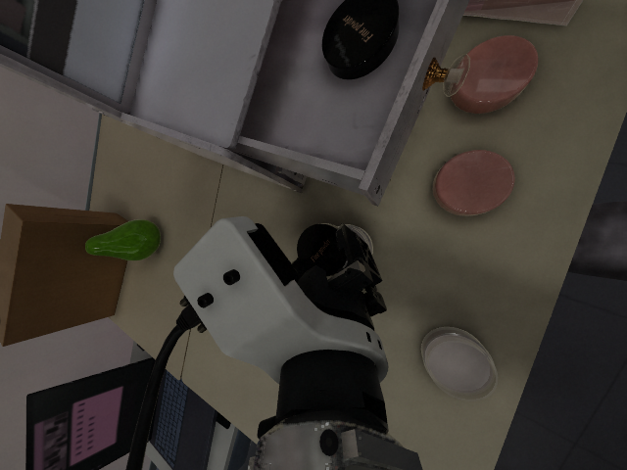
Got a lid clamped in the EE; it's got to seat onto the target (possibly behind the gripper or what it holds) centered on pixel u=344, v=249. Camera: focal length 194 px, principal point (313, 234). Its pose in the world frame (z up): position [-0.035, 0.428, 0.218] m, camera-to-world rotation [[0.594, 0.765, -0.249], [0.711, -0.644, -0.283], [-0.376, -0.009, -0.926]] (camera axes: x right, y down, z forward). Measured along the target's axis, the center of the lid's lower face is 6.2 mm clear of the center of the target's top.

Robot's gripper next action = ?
Swing the lid's back end 6° up in the image, pivoting on its leading end. Shift the lid 5 mm down in the image and 19 mm closer to the camera. Then slide it straight on.

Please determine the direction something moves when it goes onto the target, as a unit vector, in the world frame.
[0.00, 0.00, -1.00]

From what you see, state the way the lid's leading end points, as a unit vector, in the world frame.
[-0.10, 0.06, -0.99]
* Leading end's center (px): (324, 248)
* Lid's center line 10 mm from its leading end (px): (321, 250)
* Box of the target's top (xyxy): [322, 225, 369, 273]
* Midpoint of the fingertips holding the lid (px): (322, 242)
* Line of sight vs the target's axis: 13°
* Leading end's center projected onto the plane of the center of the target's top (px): (326, 248)
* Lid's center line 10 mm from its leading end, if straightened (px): (321, 249)
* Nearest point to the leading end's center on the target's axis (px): (343, 249)
